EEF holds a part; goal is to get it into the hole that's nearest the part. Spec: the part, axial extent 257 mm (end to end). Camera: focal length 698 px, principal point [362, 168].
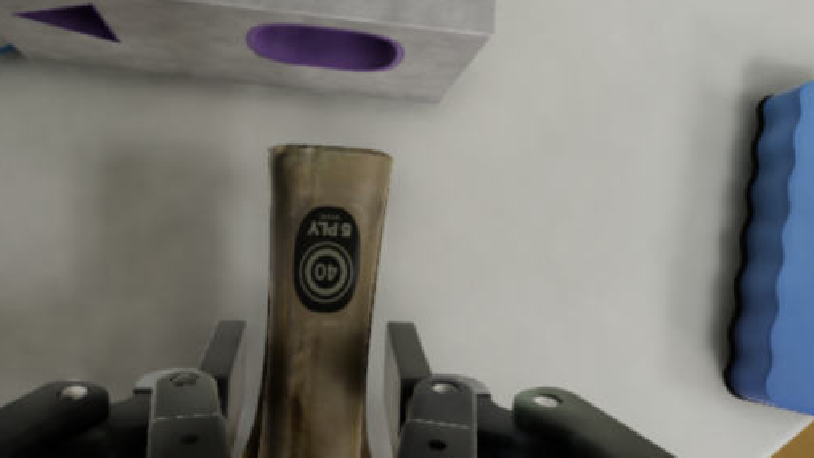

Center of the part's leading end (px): [330, 151]
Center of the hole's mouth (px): [325, 49]
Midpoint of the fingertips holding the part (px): [315, 359]
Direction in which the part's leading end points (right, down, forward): [0.08, -0.99, 0.14]
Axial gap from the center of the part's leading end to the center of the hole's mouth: 28.4 mm
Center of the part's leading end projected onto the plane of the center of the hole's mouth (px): [340, 50]
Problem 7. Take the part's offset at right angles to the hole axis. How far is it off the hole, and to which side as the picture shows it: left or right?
4.1 mm to the right
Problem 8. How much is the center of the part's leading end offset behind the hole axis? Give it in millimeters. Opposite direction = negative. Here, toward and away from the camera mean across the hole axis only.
-0.7
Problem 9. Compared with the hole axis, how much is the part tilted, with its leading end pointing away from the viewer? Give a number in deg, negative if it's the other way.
-1
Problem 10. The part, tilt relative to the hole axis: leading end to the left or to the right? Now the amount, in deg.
0 degrees
